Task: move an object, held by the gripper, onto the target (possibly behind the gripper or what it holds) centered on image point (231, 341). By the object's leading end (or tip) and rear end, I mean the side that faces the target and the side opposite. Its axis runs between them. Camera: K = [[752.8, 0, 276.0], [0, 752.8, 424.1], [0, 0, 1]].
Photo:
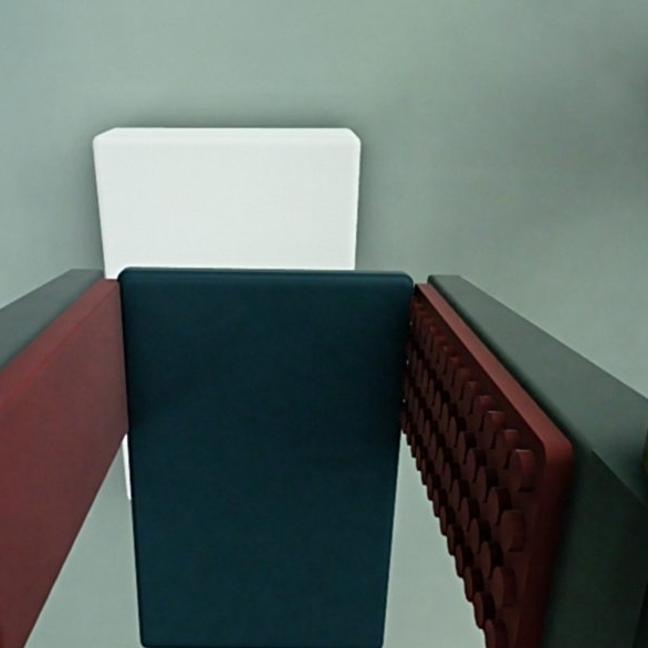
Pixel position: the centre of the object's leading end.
(263, 469)
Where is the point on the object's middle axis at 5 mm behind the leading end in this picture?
(263, 483)
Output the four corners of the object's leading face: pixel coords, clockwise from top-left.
(121, 264), (410, 268), (380, 635), (144, 632)
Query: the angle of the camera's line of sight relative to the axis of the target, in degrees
20
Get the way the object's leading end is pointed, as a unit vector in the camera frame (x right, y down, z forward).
[0.00, -0.38, 0.93]
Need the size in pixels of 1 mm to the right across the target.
3.6
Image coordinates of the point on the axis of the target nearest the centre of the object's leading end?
(196, 539)
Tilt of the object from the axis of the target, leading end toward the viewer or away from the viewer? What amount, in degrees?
4° away
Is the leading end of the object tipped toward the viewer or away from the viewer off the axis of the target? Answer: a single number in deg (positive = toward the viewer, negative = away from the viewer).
-4
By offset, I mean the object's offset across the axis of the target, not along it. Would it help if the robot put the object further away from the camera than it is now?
Yes
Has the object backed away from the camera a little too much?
No
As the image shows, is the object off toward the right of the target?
Yes
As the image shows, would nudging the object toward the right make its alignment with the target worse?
Yes
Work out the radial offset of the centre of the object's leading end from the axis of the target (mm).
17.0
